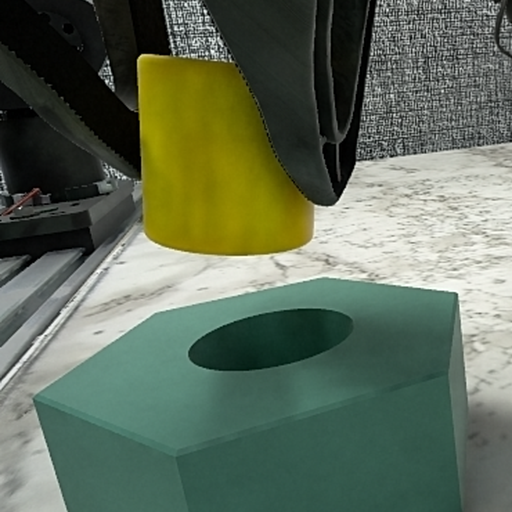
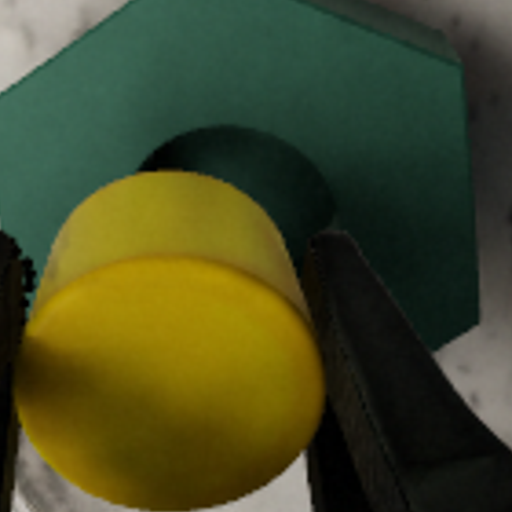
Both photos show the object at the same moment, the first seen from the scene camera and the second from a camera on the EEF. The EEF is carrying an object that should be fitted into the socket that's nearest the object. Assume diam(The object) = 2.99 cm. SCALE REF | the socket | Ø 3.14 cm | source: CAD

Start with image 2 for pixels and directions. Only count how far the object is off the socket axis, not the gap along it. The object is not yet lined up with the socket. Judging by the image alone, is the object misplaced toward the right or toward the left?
Toward the left
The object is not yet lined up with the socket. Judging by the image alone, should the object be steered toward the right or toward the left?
Toward the right
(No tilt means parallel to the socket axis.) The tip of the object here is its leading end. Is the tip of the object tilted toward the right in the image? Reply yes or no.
no
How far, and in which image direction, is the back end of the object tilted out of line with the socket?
9° to the right
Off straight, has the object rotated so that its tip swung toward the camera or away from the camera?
Away from the camera
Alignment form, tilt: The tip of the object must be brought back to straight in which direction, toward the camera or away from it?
The tip must be brought back 5° toward the camera.
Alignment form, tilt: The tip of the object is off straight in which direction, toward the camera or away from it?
The tip is off straight by 5° away from the camera.
